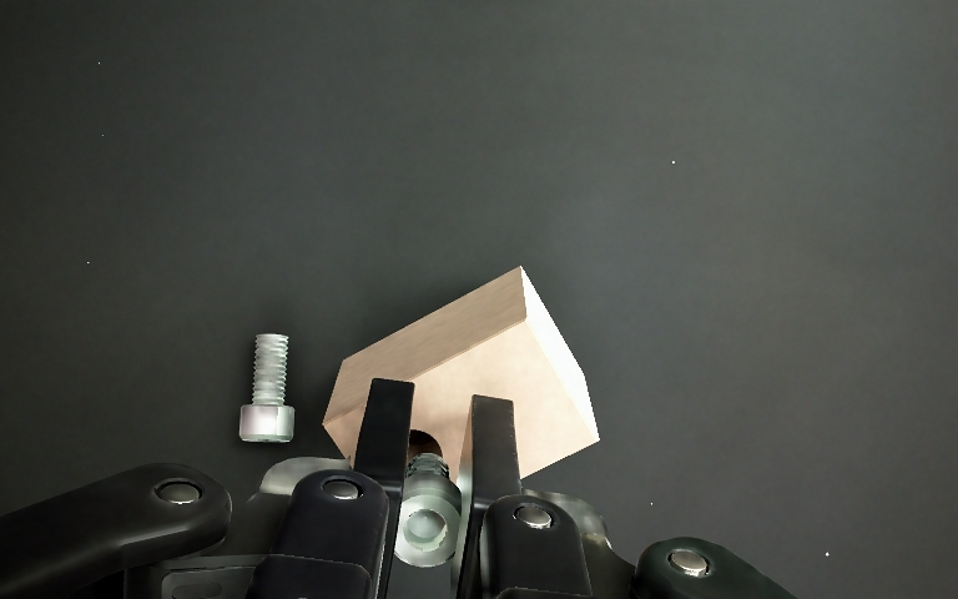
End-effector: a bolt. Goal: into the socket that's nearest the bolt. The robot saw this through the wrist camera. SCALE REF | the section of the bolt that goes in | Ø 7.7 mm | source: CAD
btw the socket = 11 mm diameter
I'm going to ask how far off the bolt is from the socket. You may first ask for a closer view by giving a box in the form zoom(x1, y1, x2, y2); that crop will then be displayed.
zoom(290, 309, 580, 599)
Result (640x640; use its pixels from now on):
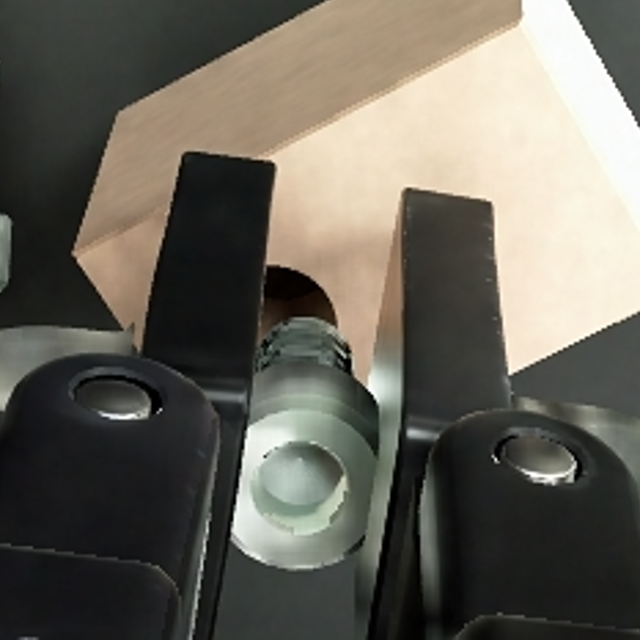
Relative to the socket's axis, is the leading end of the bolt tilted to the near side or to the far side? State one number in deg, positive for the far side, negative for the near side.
11
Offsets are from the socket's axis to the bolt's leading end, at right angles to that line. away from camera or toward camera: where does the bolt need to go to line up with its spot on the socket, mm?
away from camera, 2.1 mm
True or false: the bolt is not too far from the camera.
True
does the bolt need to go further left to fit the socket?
yes
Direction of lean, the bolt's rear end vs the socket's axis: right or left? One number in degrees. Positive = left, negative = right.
-1
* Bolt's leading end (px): (303, 364)
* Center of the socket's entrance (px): (270, 325)
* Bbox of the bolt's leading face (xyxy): [254, 316, 353, 411]
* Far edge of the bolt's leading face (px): (298, 411)
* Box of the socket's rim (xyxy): [203, 265, 336, 384]
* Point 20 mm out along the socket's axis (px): (253, 456)
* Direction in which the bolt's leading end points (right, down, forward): [-0.04, -0.16, 0.99]
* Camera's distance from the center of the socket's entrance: 18.5 cm
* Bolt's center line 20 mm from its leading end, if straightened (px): (289, 508)
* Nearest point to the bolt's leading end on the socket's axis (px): (262, 383)
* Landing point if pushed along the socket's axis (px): (309, 306)
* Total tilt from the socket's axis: 11°
